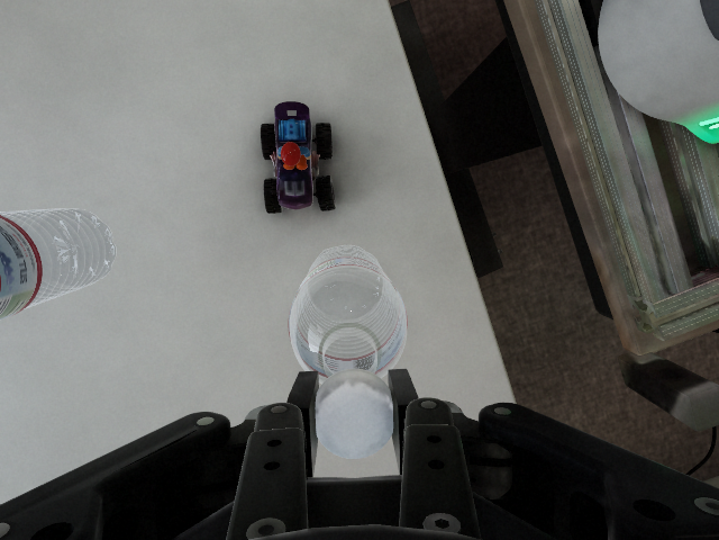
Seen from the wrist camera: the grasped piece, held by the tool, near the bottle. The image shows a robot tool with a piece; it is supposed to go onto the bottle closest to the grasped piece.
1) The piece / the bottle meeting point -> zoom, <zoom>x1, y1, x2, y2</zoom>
<zoom>270, 310, 440, 480</zoom>
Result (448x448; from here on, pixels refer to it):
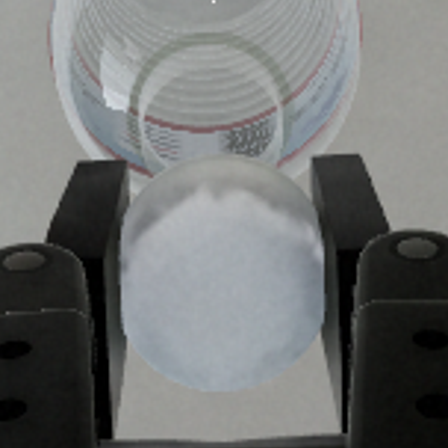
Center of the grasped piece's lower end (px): [220, 255]
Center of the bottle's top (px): [211, 136]
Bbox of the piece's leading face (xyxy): [115, 151, 325, 356]
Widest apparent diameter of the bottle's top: 143 px
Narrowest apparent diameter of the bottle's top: 136 px
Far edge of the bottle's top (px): [216, 205]
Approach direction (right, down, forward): [-0.04, -0.15, 0.99]
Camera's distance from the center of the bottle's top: 18.8 cm
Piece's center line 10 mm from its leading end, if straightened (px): [223, 291]
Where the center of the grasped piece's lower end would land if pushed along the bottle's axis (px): [215, 177]
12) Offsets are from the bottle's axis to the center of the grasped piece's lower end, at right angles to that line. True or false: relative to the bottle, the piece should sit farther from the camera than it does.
False
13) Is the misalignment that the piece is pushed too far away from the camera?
Yes
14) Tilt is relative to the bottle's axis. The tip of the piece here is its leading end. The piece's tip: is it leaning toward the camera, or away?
away
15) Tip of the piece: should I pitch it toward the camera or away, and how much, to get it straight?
Toward, 4°
